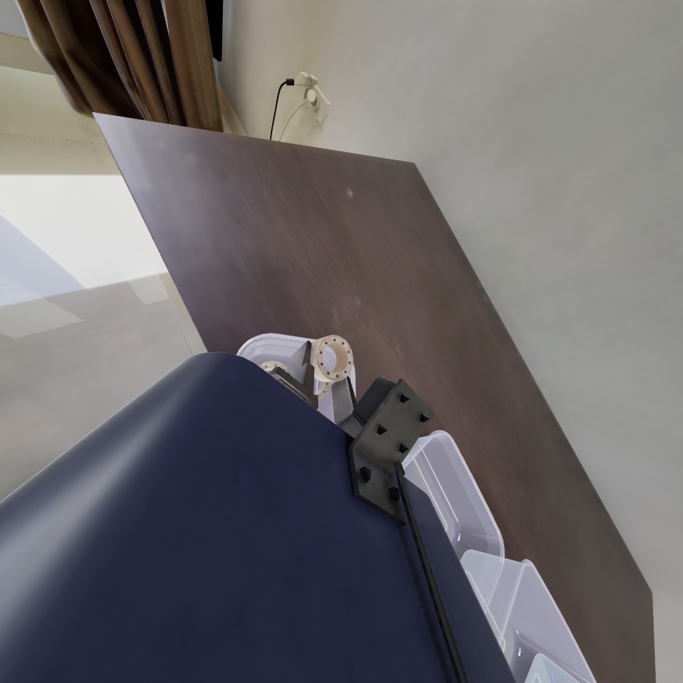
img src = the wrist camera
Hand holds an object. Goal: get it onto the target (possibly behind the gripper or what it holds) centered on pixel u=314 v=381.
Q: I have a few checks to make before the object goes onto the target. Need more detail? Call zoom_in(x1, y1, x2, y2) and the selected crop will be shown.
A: zoom_in(260, 290, 370, 400)
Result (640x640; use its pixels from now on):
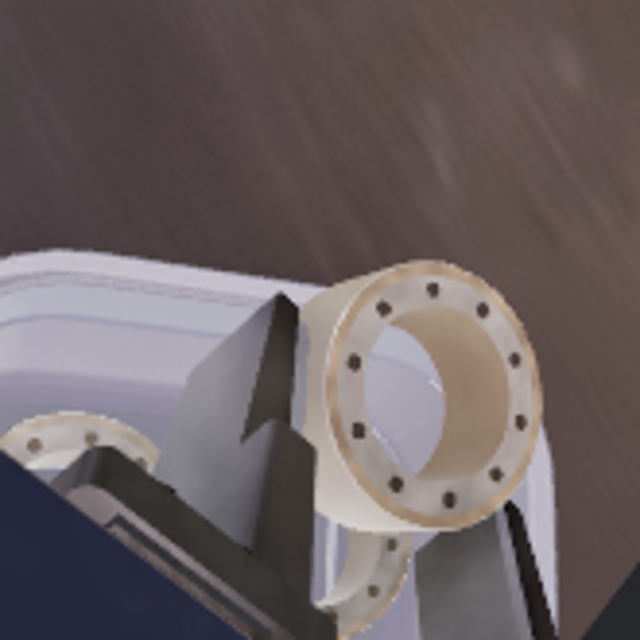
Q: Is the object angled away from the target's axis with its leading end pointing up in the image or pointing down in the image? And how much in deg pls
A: up, 9°
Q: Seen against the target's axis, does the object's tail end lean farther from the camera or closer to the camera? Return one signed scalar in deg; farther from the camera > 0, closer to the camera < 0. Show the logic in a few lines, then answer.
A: Leading end at (376,403)
10 mm back along its center line: (411,398)
If it were straight, that would be at (401,390)
The difference has a component of 6.8 px farther from the camera
At about 5.71 px/mm, that's 6.8 / 5.71 = 1.2 mm
Its tail end leans asin(1.2 / 10) = 7° that way, so its leading end points closer to the camera
Answer: 7
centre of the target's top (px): (316,533)
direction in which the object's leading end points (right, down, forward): [-0.61, 0.16, 0.78]
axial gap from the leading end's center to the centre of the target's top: 44.8 mm
